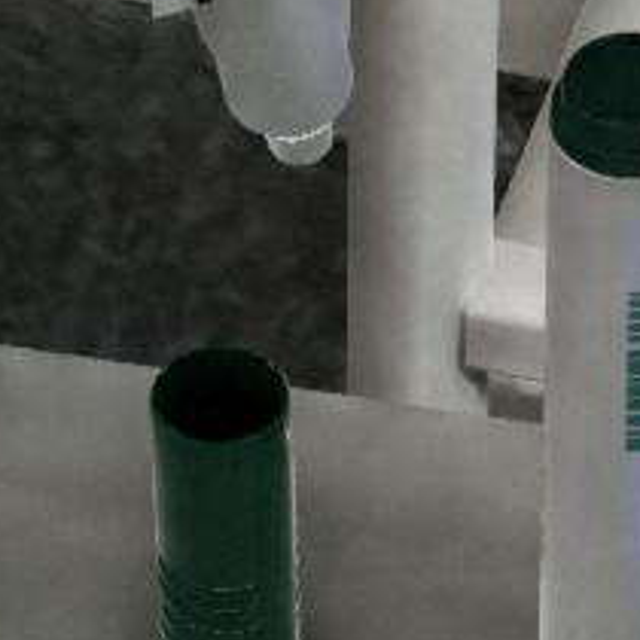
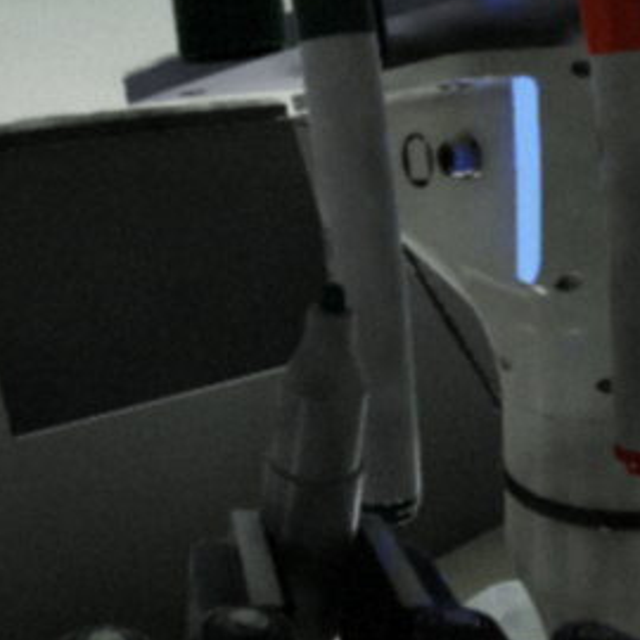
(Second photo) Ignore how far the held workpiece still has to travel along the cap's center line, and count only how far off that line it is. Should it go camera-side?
Yes.

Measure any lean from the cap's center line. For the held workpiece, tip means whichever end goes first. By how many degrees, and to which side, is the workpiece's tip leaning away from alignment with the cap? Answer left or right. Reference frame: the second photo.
11.0 degrees, right

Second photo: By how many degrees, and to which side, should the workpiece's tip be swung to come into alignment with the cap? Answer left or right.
11.0 degrees, left

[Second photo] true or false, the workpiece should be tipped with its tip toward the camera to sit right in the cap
false

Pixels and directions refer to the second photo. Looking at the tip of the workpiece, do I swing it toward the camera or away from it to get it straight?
Away

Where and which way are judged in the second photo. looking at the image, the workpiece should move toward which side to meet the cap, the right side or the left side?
the left side
